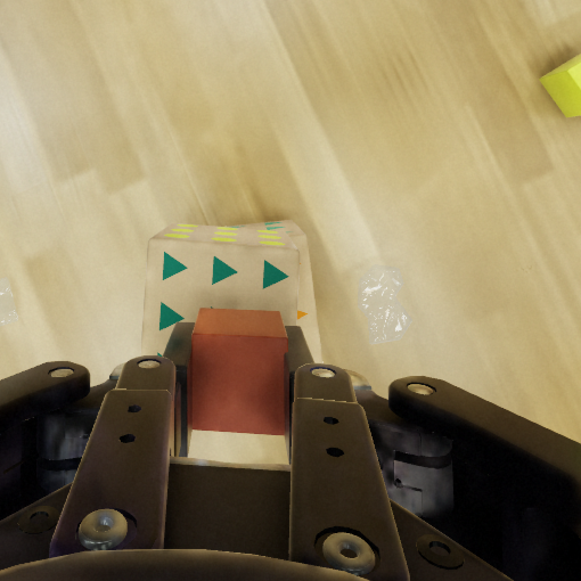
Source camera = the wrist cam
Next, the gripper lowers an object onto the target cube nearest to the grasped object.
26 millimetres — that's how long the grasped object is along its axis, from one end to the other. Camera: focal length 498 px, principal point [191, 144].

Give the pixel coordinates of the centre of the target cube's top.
[218, 322]
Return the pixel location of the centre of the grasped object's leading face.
[239, 349]
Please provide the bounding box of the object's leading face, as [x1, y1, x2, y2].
[198, 307, 280, 392]
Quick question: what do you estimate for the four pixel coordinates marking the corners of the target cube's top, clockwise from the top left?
[147, 238], [300, 250], [292, 409], [137, 391]
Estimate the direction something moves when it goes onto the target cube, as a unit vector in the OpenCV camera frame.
[0.10, 0.05, 0.99]
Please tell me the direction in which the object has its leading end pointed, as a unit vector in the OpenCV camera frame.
[0.10, 0.05, 0.99]
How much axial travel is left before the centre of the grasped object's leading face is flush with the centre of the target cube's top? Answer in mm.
16.6 mm
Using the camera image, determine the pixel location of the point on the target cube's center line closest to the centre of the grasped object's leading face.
[215, 338]
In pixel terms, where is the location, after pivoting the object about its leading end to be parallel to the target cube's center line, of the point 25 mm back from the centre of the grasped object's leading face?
[238, 383]
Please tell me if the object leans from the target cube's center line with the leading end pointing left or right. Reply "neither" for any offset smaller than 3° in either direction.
neither
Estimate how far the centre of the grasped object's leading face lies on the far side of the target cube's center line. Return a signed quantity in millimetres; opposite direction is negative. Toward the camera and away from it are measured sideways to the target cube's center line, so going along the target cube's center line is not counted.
2.5
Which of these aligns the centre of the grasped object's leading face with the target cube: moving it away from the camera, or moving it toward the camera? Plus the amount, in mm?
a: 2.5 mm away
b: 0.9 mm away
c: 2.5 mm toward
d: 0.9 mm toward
c
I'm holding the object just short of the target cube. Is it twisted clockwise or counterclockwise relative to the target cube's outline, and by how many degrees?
Counterclockwise, 3 degrees.
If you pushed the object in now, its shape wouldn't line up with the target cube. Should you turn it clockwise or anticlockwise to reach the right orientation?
Turn it clockwise.
